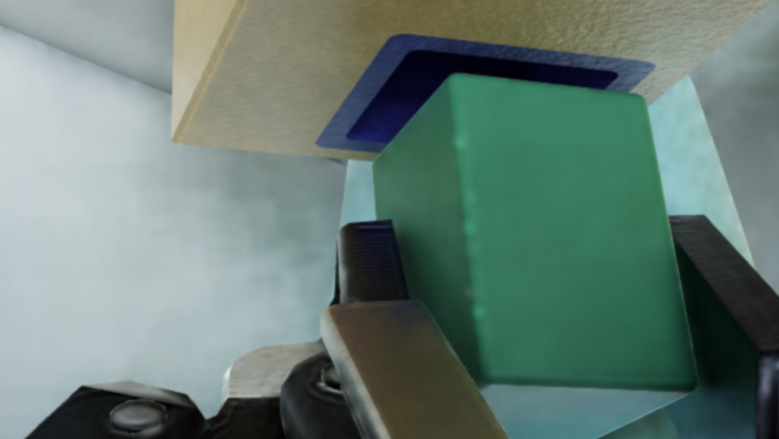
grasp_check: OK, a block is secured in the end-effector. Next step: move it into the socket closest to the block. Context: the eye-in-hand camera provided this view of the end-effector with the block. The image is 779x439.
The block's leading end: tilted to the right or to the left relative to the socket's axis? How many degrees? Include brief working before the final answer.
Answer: Leading end at (503, 128)
30 mm back along its center line: (534, 364)
If it were straight, that would be at (523, 367)
The difference has a component of 10.6 px to the right
At about 8.86 px/mm, that's 10.6 / 8.86 = 1.2 mm
Its tail end leans asin(1.2 / 30) = 2° that way, so its leading end points to the left
Answer: left, 2 deg

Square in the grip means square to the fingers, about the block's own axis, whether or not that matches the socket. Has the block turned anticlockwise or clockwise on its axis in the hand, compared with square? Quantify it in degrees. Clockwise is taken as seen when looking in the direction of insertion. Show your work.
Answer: Across its leading end, its midline runs from (406, 117) to (595, 137)
Square in the fingers, that would run from (398, 132) to (606, 123)
So it's rolled about 18° clockwise
Answer: clockwise, 18 deg
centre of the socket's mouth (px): (476, 107)
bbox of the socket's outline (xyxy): [342, 48, 623, 157]
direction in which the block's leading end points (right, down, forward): [-0.05, -0.89, 0.45]
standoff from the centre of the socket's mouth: 3.1 mm
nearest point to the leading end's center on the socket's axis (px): (477, 129)
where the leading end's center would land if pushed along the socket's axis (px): (501, 105)
